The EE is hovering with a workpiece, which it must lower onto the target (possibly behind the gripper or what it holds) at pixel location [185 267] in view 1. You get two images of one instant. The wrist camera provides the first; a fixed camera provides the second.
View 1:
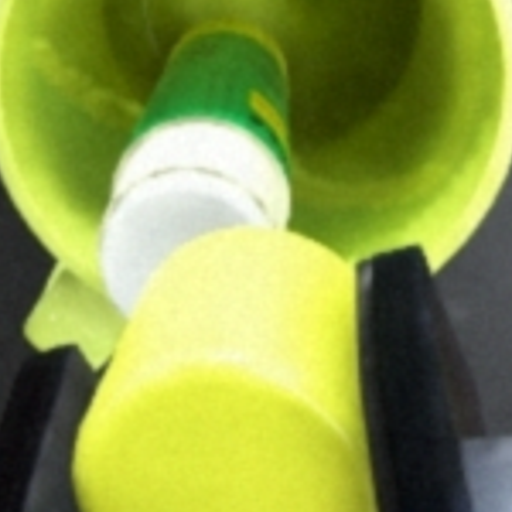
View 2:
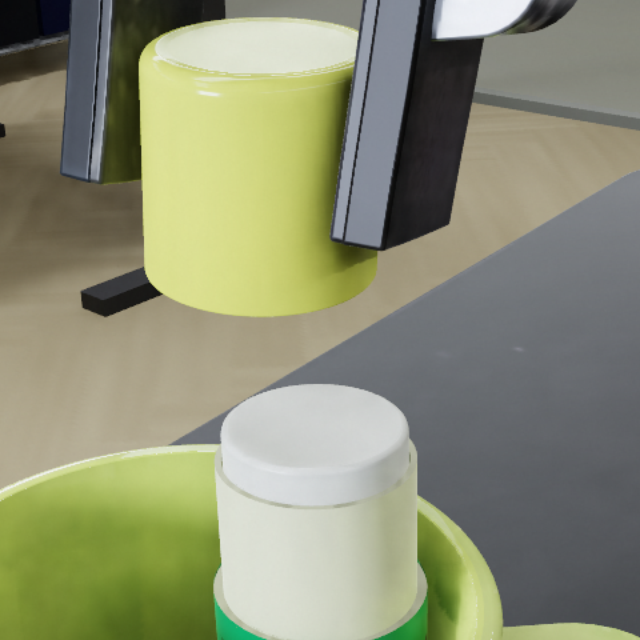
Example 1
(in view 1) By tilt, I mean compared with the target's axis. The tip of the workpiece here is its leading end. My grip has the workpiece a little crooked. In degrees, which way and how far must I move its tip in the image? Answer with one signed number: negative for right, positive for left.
5°
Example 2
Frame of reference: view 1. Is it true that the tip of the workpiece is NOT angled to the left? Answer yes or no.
yes
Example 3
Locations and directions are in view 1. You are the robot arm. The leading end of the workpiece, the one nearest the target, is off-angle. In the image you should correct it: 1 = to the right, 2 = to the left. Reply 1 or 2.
2
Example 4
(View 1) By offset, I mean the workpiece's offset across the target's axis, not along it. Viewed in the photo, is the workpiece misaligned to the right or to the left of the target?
Right
